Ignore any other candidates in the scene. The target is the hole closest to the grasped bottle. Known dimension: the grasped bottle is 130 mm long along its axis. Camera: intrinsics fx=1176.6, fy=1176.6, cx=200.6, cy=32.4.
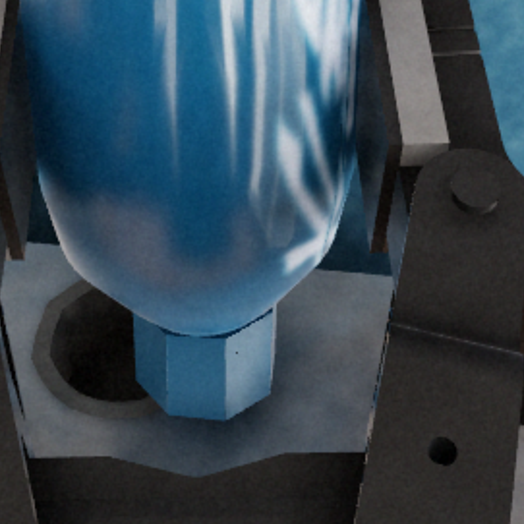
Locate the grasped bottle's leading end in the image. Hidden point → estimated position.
(206, 367)
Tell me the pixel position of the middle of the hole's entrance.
(123, 338)
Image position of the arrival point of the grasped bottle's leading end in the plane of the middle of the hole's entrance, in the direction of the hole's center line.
(206, 374)
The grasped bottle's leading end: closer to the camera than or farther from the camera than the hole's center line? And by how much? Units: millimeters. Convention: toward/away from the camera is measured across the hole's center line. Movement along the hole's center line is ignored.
8.0 mm closer
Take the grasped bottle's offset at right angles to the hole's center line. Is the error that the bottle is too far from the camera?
No
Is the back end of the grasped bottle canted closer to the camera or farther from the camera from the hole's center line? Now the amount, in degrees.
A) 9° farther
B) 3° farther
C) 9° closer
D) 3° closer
A
